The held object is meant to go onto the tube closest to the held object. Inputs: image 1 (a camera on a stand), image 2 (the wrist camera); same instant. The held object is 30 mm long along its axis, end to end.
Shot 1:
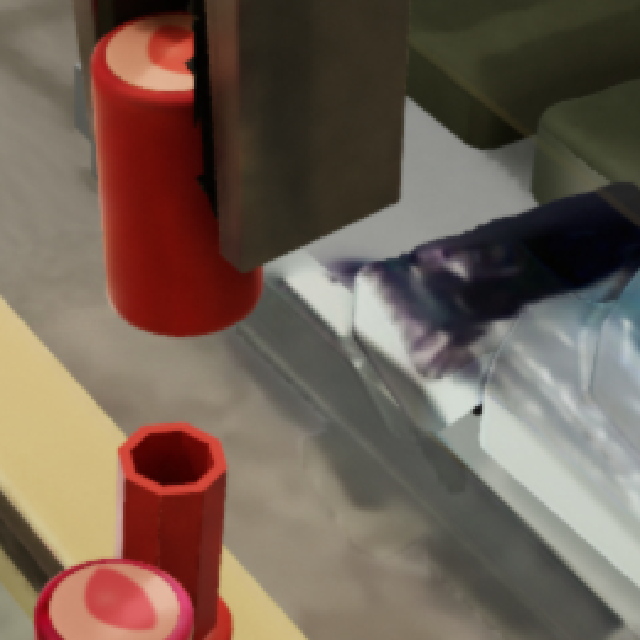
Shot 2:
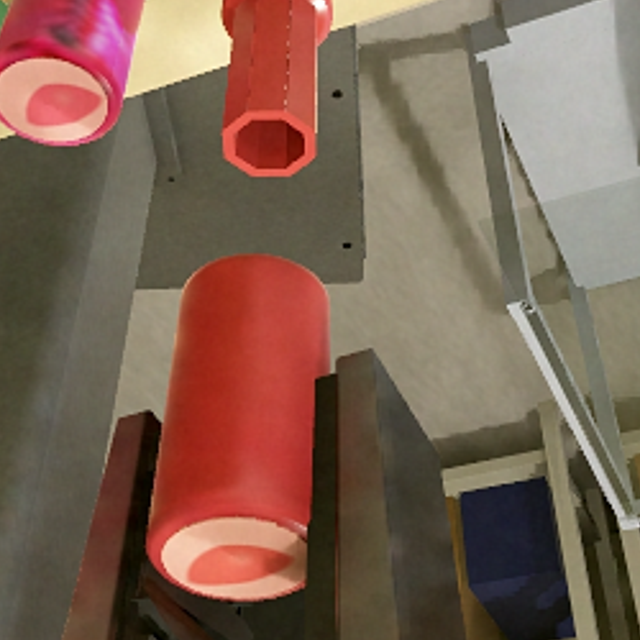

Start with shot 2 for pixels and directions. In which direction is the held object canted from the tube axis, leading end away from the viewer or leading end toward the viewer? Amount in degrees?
4° away
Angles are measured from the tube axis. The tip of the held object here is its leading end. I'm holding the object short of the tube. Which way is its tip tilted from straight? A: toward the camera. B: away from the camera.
B
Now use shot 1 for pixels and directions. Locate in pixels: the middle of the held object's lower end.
[185, 289]
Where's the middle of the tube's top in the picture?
[172, 457]
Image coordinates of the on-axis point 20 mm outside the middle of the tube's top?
[178, 322]
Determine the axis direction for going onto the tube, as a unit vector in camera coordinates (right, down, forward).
[-0.04, 0.73, 0.68]
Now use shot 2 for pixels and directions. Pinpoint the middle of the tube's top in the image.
[269, 145]
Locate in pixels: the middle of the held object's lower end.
[255, 302]
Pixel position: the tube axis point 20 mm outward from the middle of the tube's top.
[261, 265]
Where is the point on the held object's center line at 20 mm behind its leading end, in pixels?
[244, 459]
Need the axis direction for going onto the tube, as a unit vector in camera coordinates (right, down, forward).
[0.01, -0.66, 0.75]
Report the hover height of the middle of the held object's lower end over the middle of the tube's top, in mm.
25.0
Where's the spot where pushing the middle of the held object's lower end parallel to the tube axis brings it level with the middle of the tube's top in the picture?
[265, 147]
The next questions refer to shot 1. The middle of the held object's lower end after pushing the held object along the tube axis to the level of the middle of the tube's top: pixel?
[177, 460]
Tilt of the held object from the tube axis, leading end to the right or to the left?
right
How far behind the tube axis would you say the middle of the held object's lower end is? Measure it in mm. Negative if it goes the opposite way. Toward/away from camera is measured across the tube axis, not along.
-0.4
